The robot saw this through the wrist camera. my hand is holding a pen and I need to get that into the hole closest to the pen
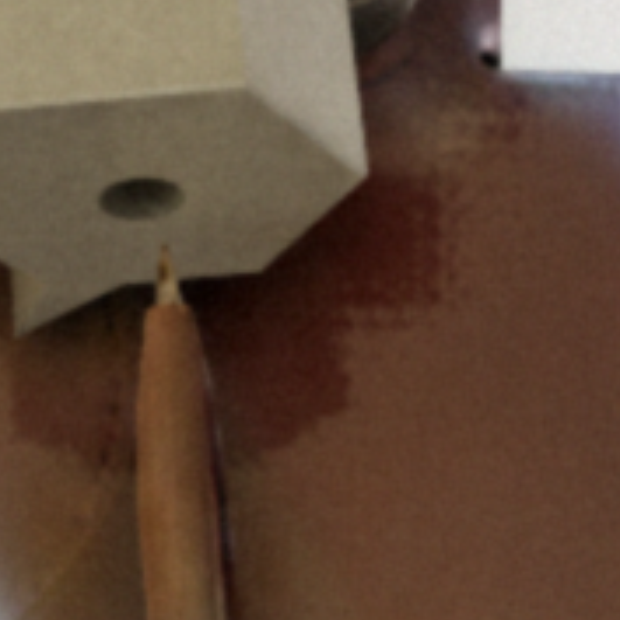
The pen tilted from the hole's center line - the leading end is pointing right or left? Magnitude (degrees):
0°

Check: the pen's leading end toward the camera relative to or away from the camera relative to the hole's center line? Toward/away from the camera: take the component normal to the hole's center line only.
Away

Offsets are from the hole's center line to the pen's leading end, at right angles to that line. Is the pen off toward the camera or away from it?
away

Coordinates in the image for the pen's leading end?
(164, 244)

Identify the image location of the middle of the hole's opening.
(141, 199)

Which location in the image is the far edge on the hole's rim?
(143, 219)

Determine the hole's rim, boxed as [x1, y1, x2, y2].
[98, 178, 185, 219]

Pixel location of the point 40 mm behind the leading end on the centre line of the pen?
(190, 574)

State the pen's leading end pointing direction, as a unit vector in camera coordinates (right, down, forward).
[-0.09, -0.96, 0.28]

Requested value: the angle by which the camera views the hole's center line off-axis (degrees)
62°

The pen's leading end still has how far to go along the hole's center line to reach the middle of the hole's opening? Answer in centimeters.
0.29 cm

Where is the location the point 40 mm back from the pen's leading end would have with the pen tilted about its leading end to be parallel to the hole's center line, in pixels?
(187, 567)

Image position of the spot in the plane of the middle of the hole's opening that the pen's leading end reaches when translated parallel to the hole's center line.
(162, 223)

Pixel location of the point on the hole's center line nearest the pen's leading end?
(143, 221)

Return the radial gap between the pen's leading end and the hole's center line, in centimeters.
0.67 cm
